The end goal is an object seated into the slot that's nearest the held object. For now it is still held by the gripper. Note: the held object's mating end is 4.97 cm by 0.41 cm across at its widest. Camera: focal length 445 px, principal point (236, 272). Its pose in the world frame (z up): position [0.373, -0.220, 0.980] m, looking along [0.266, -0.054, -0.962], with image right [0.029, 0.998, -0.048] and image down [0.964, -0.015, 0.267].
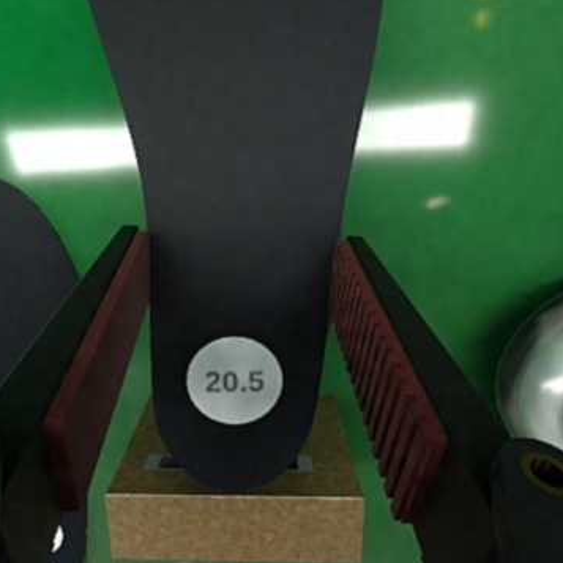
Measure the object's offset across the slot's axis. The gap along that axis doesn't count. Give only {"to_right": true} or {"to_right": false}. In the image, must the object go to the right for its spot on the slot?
{"to_right": false}
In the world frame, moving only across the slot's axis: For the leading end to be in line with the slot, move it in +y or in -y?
-y
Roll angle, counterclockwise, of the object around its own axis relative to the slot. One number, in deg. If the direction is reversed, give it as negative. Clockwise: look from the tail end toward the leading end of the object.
+3.0
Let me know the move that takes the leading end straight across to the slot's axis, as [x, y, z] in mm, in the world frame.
[0.0, -4.2, -15.4]
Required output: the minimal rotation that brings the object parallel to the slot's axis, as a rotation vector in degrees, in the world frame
[0, 0, -1]
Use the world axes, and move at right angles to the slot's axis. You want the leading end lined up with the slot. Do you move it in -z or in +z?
-z
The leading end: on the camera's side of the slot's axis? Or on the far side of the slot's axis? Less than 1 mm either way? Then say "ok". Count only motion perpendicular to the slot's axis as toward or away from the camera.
camera's side
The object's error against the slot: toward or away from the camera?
Toward
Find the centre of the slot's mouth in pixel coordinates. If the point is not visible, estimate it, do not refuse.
(228, 462)
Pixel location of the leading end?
(237, 484)
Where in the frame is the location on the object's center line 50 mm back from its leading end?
(230, 349)
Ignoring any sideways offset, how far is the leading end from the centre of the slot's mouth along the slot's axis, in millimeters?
3.6 mm
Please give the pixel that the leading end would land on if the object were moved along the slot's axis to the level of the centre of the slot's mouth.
(237, 493)
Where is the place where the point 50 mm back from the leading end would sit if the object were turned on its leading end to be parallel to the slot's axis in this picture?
(232, 349)
